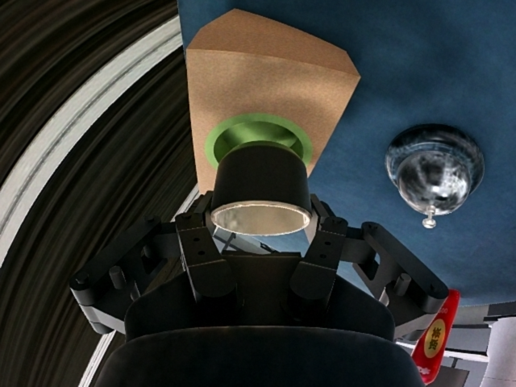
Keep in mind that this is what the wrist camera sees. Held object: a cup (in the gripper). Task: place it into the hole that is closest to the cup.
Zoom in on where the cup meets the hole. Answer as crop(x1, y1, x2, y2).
crop(210, 80, 380, 250)
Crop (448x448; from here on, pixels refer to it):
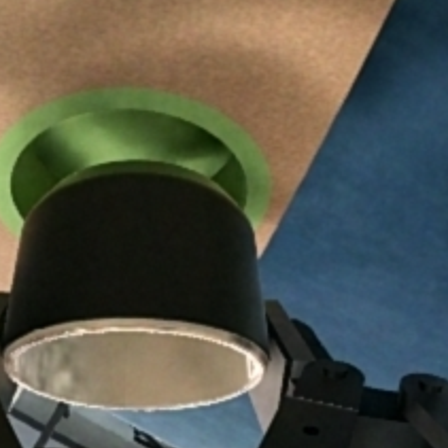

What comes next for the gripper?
Tilt the cup's tail end 6° toward the camera, pivoting on its leading end. Move the cup 2.7 mm left. Then slide it straight in.
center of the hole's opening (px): x=128, y=197
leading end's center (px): x=138, y=216
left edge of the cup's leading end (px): x=41, y=214
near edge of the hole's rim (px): x=131, y=108
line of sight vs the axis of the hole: 50°
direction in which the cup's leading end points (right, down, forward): [0.03, -0.90, 0.43]
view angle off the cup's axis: 57°
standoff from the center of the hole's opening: 6.6 mm
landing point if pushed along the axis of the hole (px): x=139, y=196
